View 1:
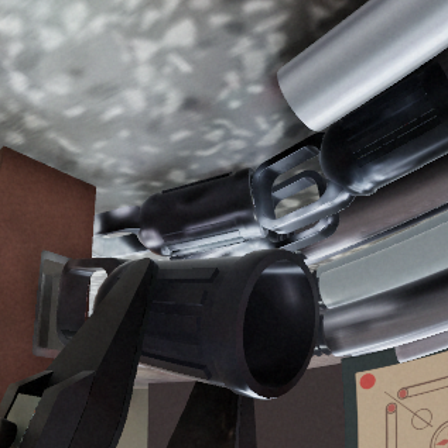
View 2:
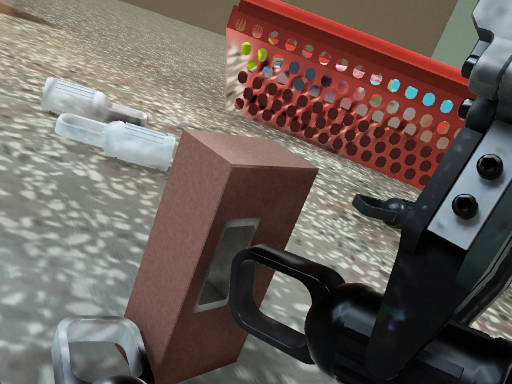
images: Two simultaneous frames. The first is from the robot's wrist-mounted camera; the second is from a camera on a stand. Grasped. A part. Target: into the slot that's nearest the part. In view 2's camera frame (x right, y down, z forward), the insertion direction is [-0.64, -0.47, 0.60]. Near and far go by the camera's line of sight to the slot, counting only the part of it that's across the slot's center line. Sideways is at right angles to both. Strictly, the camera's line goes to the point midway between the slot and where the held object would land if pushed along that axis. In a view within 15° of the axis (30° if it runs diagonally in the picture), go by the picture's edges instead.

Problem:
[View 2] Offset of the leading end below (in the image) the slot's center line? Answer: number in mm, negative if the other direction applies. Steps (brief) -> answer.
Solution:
Leading end at (238, 279), slot at (226, 265)
Gap along the axis ≈ 7.6 mm
Pushed straight in, it lands at (225, 266)
Its miss has a component of 1.3 px down in the image
Scale that way ≈ 2.96 px/mm
Offset = 1.3 / 2.96 = 0.4 mm
So: 0.4
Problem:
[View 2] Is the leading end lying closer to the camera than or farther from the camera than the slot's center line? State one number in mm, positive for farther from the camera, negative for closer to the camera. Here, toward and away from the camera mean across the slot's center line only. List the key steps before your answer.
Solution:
View 2: leading end at (238, 279), slot at (226, 265)
View 1: leading end at (70, 301), slot at (56, 305)
Let g be the gap along the axis, d the offset away from view 2's camera, and s the offset downward in view 2
s ≈ 0.5 mm
In view 2 it looks 6.2 mm out along the axis: 0.83 g + 0.56 d = 6.2
In view 1 it looks -0.2 mm across the axis (down is positive): -0.85 d - 0.52 s = -0.2
Solving: g = 7.5 mm, d = -0.1 mm
So: -0.1
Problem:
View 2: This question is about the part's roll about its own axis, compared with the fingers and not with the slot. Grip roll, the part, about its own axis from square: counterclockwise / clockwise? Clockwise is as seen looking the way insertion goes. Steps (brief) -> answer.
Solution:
Across its leading end, its midline runs from (236, 308) to (241, 249)
Square in the fingers, that would run from (227, 309) to (250, 249)
So it's rolled about 27° counterclockwise
So: counterclockwise
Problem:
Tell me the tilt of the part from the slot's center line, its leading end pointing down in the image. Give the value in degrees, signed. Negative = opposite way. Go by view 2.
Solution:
14
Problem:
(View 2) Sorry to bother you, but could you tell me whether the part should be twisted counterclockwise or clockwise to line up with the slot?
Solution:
Clockwise
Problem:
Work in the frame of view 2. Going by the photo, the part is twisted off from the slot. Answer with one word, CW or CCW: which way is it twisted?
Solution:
CCW
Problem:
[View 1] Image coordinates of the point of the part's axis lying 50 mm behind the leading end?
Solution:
(170, 317)
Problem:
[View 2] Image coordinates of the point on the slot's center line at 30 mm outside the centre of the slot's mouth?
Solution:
(285, 321)
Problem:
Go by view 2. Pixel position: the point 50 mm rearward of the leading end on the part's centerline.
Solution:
(375, 343)
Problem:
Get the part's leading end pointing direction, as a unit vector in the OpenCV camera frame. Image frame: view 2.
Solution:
[-0.76, -0.23, 0.61]
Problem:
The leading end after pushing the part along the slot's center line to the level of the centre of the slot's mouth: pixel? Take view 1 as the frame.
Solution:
(57, 304)
